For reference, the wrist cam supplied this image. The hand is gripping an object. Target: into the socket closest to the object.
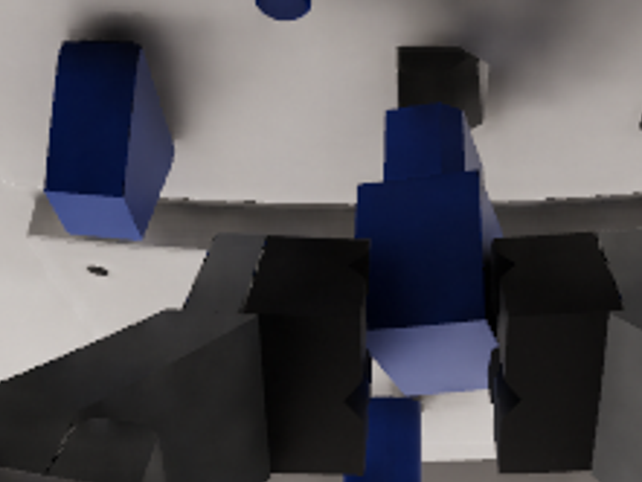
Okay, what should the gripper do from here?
Shift the object 2 mm to the near side. Then push it straight in.
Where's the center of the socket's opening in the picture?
[438, 96]
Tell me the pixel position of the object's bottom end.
[438, 144]
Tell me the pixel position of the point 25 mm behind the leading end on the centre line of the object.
[441, 351]
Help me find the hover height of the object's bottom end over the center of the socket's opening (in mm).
6 mm
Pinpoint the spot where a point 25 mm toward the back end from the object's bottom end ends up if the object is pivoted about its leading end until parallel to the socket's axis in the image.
[444, 350]
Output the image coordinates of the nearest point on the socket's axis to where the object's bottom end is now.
[439, 137]
